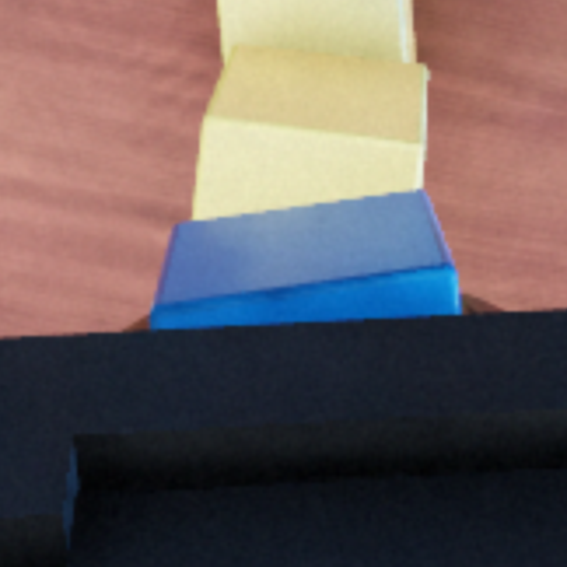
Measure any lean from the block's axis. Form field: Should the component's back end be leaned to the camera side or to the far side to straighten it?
The back end should be leaned 12° to the far side.
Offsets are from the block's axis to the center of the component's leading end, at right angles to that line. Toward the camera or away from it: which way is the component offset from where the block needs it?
Toward
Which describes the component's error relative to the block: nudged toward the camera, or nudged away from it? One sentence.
It's nudged toward the camera.
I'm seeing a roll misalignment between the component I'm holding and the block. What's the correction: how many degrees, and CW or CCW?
12° CW
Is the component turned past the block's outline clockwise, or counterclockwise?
counterclockwise
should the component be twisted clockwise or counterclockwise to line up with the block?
clockwise
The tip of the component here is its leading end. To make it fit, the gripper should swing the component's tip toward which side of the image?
Right
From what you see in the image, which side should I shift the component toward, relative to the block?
The left
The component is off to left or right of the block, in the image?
Right
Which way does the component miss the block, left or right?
right
